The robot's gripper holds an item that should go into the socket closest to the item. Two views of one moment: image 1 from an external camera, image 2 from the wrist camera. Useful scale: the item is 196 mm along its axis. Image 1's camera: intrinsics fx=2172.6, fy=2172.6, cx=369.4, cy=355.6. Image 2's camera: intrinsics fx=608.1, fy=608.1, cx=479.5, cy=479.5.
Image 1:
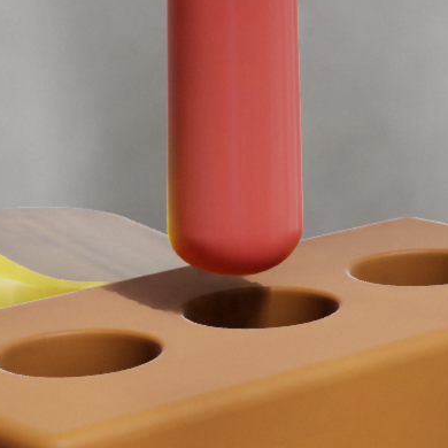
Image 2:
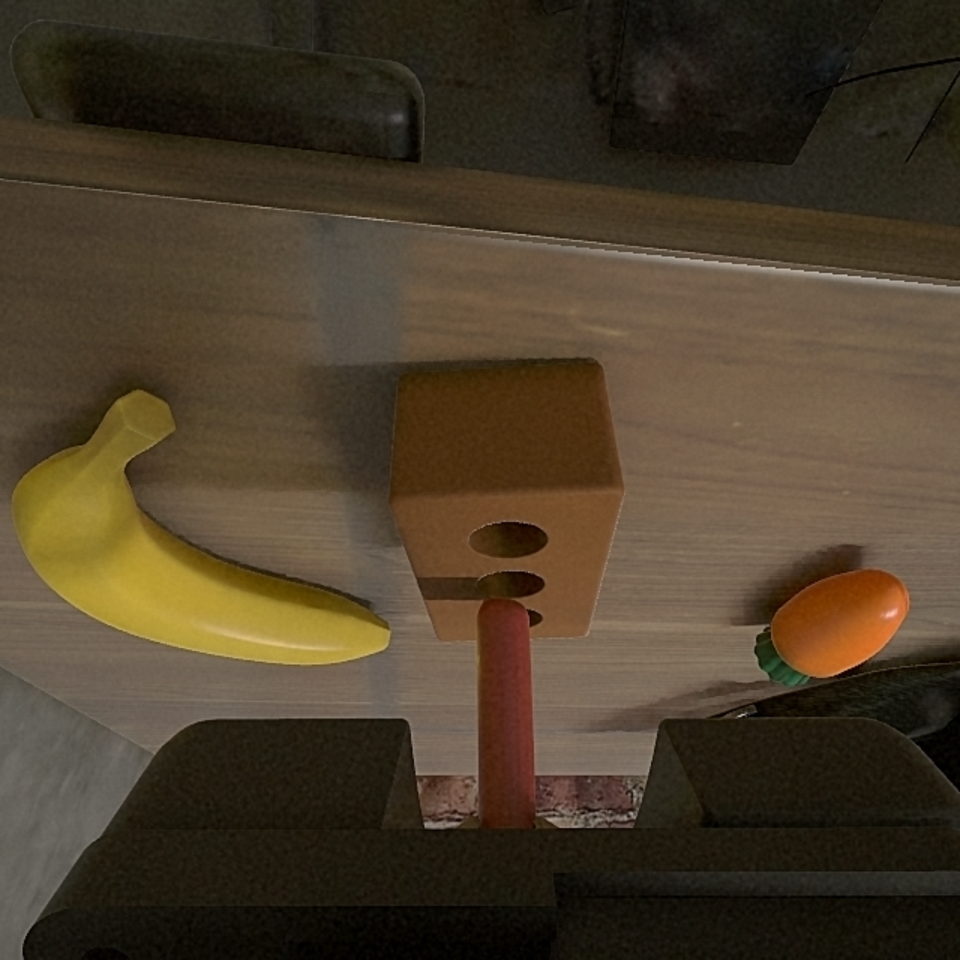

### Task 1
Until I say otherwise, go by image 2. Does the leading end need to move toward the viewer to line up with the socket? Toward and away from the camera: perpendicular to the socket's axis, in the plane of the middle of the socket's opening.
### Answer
Yes
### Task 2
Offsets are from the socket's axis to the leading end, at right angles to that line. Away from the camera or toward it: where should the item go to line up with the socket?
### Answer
Toward it
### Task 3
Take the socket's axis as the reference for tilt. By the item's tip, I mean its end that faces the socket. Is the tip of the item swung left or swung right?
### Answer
It's swung right.
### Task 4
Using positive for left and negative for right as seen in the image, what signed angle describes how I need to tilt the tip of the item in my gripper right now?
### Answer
5°
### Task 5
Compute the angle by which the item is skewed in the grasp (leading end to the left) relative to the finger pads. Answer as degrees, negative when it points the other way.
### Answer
-4
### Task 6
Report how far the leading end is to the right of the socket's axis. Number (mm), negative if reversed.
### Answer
-2.5
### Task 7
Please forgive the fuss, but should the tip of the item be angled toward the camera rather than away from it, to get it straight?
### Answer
Yes
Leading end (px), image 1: [236, 274]
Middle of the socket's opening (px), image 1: [260, 307]
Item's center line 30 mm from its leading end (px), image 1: [225, 37]
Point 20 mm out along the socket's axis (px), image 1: [253, 153]
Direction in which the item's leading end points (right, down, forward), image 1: [0.03, 0.99, 0.16]
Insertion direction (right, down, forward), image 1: [0.03, 0.96, 0.27]
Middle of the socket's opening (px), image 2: [510, 585]
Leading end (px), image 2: [502, 602]
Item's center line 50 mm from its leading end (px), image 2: [491, 792]
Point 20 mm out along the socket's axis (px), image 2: [513, 653]
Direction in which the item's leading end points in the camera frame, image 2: [0.08, -0.79, 0.61]
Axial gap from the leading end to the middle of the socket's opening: 4.3 mm
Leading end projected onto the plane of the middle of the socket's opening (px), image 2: [501, 588]
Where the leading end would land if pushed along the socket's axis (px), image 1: [237, 307]
